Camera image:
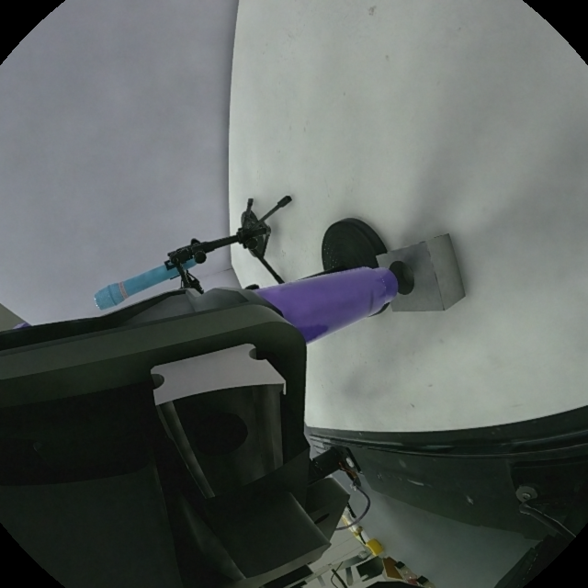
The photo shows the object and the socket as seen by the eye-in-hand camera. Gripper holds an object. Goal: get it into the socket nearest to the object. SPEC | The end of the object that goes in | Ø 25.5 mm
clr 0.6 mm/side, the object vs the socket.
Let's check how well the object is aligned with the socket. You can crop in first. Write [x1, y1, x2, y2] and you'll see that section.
[290, 210, 480, 400]
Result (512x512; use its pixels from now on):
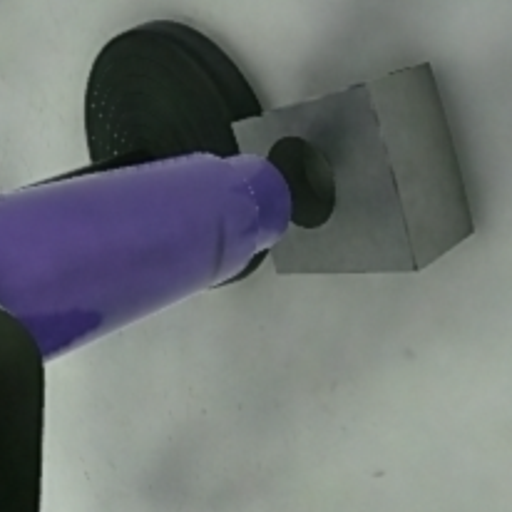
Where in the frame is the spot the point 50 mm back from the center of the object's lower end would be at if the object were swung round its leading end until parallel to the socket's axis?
(94, 268)
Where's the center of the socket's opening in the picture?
(299, 182)
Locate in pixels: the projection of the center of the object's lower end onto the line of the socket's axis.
(252, 203)
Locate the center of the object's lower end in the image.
(252, 201)
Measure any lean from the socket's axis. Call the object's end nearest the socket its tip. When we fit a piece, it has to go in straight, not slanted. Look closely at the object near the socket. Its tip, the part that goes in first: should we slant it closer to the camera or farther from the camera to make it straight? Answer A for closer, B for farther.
A
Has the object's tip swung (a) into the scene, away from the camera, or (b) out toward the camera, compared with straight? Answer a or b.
a
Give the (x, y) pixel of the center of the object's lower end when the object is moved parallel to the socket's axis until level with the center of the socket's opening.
(299, 180)
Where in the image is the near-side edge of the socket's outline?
(330, 169)
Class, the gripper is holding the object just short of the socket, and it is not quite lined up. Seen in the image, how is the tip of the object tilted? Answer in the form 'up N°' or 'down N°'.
down 2°
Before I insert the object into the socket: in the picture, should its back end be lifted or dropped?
Dropped
